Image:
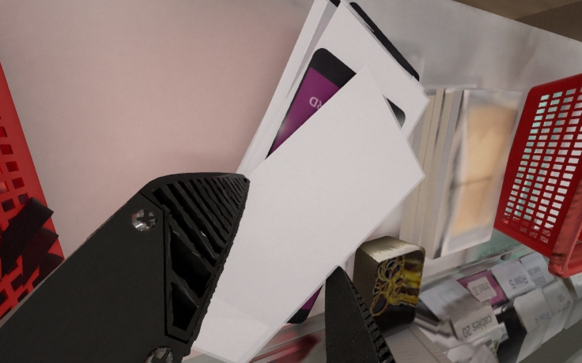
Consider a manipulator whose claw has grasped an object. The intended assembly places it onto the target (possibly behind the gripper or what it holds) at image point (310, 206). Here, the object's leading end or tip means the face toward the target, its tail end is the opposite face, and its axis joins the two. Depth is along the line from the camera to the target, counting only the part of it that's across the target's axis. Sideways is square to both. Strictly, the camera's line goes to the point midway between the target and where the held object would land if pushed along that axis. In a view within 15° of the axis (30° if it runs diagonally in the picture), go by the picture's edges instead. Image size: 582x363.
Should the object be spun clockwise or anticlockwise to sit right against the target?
anticlockwise
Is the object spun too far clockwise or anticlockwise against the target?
clockwise
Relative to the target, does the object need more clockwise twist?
No.
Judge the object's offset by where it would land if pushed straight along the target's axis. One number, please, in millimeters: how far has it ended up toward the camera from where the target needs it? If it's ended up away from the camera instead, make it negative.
-3.1 mm
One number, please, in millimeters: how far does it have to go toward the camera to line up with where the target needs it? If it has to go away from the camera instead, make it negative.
+3.1 mm
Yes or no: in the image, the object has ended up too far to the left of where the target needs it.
Yes
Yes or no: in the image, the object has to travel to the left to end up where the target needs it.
No
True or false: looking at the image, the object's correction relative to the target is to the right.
True
